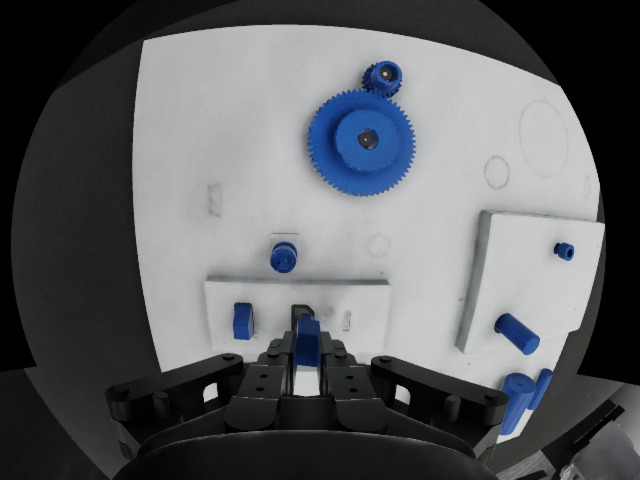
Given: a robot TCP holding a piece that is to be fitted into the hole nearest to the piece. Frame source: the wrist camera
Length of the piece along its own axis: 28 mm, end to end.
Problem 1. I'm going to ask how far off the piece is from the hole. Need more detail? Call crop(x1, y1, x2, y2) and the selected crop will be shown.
crop(250, 300, 350, 400)
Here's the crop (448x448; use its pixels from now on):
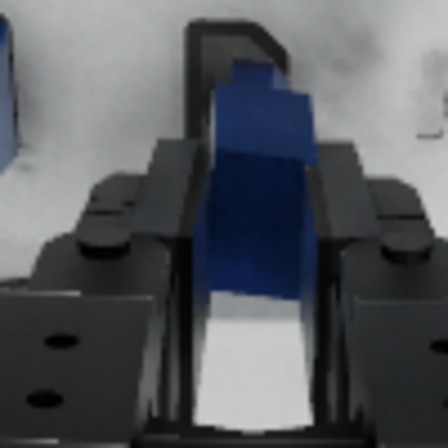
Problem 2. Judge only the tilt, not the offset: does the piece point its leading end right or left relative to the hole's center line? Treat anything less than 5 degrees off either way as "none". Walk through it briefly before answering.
Leading end at (255, 116)
20 mm back along its center line: (254, 194)
If it were straight, that would be at (258, 195)
The difference has a component of 3.8 px left
At about 8.02 px/mm, that's 3.8 / 8.02 = 0.5 mm
Its tail end leans asin(0.5 / 20) = 1° that way, so its leading end points right
So: none
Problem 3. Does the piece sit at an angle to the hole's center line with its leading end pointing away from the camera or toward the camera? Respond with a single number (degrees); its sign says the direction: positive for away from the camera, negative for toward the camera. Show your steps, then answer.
Leading end at (255, 116)
20 mm back along its center line: (254, 194)
If it were straight, that would be at (258, 195)
The difference has a component of 1.1 px toward the camera
At about 6.57 px/mm, that's 1.1 / 6.57 = 0.2 mm
Its tail end leans asin(0.2 / 20) = 1° that way, so its leading end points away from the camera
So: 1
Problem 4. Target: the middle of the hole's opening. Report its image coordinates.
(236, 95)
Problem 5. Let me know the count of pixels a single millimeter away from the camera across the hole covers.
6.2
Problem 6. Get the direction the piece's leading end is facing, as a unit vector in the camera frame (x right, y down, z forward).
[-0.04, -0.21, 0.98]
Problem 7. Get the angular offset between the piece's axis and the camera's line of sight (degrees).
29 degrees
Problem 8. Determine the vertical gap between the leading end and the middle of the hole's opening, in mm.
2.6 mm
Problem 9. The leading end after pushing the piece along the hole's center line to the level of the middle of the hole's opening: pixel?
(255, 107)
